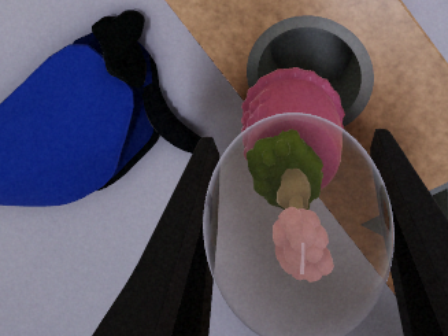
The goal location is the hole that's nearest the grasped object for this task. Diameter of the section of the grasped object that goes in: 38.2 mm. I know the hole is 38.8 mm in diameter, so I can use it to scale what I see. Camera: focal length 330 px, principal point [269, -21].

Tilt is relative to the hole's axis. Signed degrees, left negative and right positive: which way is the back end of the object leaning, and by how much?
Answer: +6°
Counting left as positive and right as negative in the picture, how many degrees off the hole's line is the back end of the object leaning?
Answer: -6°
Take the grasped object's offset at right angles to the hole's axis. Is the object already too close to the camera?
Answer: No
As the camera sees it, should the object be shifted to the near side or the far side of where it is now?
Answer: the near side
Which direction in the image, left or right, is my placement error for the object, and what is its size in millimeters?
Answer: Left, 4.3 mm
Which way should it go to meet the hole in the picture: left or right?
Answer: Right
